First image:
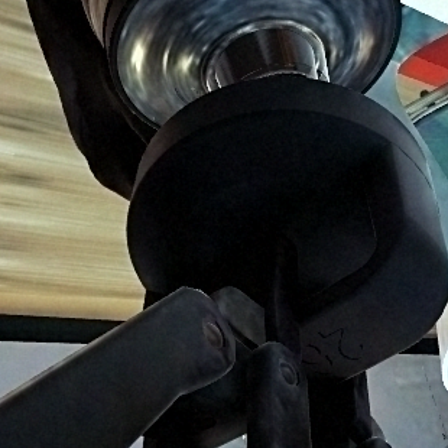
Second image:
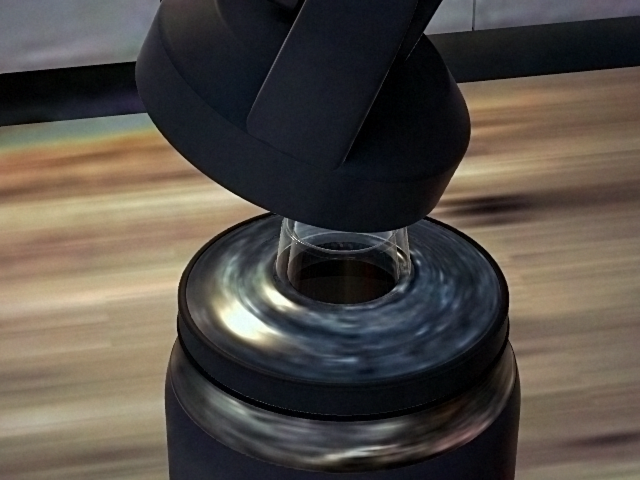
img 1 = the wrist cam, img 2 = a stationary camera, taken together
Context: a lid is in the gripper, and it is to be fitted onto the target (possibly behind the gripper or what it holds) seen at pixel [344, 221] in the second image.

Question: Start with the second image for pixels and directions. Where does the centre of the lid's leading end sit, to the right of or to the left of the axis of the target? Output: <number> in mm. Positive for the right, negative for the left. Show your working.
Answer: Leading end at [292, 120], target at [344, 221]
Gap along the axis ≈ 18.2 mm
Pushed straight on, it lands at [293, 189]
Its miss has a component of 50.6 px to the left
Scale that way ≈ 4.36 px/mm
Offset = 50.6 / 4.36 = 11.6 mm
=> -11.6
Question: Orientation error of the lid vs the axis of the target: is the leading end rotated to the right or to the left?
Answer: Left
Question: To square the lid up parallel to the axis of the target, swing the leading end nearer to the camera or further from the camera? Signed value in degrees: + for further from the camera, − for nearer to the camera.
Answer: -5
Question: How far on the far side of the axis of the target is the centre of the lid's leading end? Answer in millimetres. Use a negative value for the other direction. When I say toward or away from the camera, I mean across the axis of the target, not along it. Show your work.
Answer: The second image: leading end at [292, 120], target at [344, 221]
The first image: leading end at [285, 207], target at [276, 106]
Let g be the gap along the axis, d the offset away from the second image's camera, and s the offset to the right in the second image
s ≈ -11.6 mm
In the second image it looks 22.7 mm out along the axis: 0.85 g + 0.53 d + 0.01 s = 22.7
In the first image it looks -5.2 mm across the axis (right is positive): -0.83 d - 0.55 s = -5.2
Solving: g = 18.1 mm, d = 14.0 mm
=> 14.0
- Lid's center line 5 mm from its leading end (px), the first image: [285, 220]
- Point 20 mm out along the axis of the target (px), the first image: [295, 171]
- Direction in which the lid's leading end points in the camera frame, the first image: [-0.05, -0.62, 0.78]
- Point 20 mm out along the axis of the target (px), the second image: [344, 144]
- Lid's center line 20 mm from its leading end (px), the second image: [327, 50]
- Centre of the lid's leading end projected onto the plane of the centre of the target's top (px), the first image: [269, 151]
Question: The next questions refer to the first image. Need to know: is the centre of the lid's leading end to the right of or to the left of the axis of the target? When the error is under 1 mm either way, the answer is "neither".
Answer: Left
